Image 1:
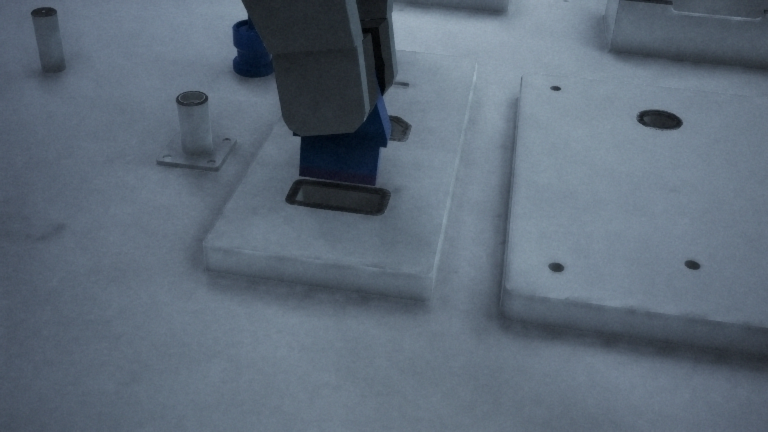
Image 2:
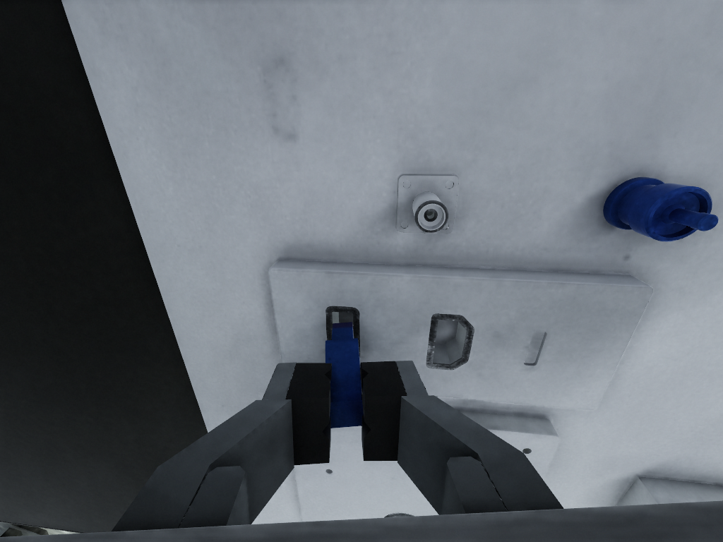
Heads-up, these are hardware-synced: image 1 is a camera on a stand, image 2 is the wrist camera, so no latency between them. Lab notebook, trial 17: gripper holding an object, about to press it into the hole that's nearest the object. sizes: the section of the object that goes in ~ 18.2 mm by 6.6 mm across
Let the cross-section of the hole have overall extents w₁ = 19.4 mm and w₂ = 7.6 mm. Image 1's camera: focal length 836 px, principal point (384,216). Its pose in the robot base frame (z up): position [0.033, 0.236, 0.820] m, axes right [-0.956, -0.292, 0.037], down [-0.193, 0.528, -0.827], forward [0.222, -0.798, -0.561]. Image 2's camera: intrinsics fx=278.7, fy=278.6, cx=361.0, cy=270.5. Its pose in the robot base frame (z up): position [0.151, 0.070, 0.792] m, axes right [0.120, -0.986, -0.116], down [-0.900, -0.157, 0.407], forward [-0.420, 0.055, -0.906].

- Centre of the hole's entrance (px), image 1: (338,196)
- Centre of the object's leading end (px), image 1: (339,176)
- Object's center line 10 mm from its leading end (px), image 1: (342,136)
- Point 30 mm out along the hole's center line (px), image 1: (339,80)
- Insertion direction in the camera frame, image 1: [-0.04, 0.83, 0.56]
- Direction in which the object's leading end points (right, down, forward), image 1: [-0.10, 0.90, 0.42]
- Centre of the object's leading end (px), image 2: (345,343)
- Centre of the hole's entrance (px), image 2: (343,335)
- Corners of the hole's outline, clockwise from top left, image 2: (331,311), (353,312), (354,357), (334,356)
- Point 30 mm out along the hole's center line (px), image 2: (322,406)
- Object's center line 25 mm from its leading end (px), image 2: (345,408)
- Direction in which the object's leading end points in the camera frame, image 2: [-0.06, -0.44, 0.90]
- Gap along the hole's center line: 4.8 mm
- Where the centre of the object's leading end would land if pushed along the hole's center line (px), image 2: (347,335)
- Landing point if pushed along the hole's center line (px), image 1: (338,193)
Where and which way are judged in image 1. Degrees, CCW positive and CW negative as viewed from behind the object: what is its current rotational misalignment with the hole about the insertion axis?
3°
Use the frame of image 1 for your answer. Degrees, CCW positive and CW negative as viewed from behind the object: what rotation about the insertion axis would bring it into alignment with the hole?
-3°
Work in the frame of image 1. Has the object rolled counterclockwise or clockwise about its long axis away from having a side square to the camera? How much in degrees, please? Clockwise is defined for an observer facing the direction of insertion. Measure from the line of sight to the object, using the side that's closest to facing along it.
Clockwise, 6 deg
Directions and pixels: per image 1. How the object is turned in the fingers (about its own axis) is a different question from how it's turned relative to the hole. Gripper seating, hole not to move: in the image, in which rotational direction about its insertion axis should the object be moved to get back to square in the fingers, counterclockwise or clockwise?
Clockwise
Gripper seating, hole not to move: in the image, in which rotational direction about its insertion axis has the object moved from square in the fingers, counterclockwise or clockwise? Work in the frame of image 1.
Counterclockwise
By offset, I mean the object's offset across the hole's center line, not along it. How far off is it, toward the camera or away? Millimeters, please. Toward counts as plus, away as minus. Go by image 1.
-1.5 mm
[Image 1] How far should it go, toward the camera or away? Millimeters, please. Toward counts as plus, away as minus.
+1.5 mm
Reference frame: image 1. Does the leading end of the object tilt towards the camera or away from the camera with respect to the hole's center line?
Towards
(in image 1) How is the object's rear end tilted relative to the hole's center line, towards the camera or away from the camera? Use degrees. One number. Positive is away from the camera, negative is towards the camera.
9
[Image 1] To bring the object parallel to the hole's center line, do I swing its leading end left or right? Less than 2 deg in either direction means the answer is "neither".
Right
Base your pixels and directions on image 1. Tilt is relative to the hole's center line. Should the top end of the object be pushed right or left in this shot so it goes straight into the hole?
Left.
